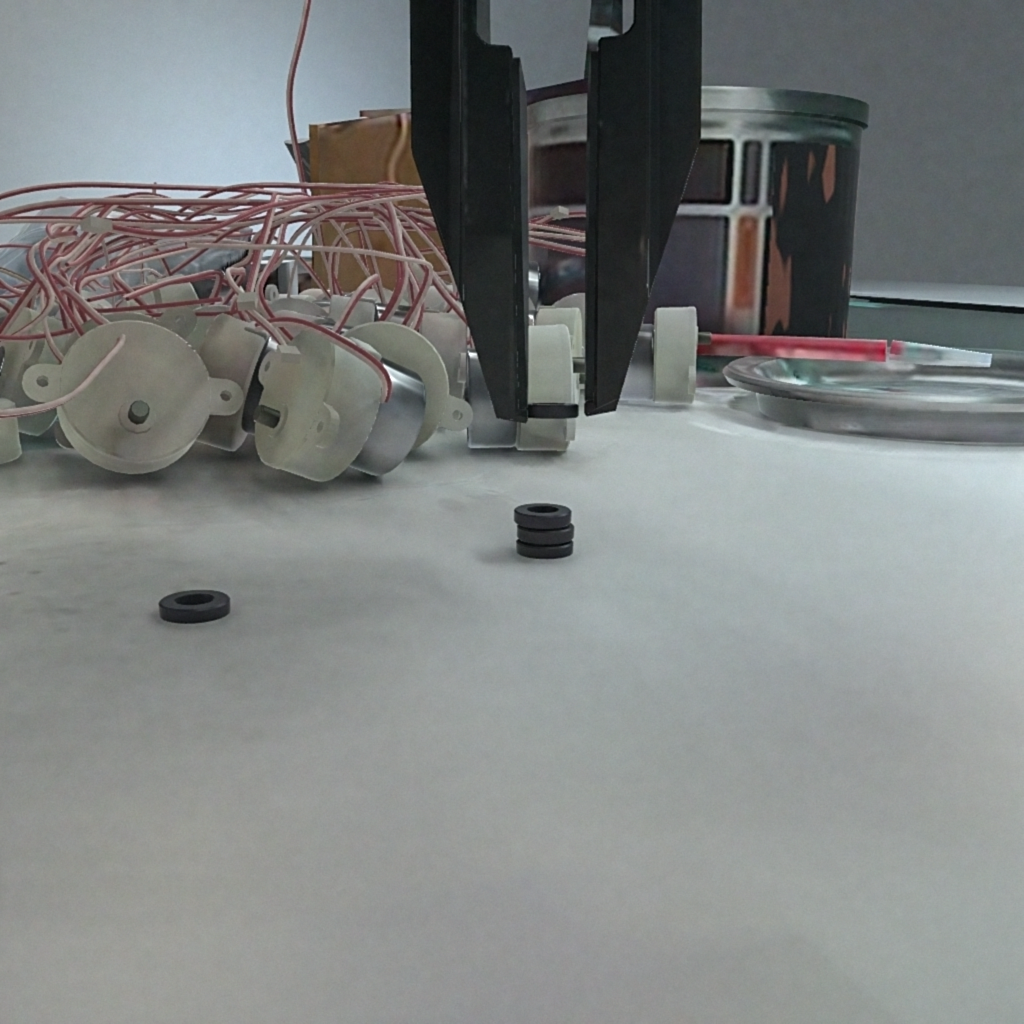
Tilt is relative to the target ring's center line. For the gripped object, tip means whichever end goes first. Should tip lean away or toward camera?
away
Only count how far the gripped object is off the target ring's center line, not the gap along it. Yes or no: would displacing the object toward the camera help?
No
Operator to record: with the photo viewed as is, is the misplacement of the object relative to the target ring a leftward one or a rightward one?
Rightward
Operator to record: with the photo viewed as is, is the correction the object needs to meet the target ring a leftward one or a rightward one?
Leftward
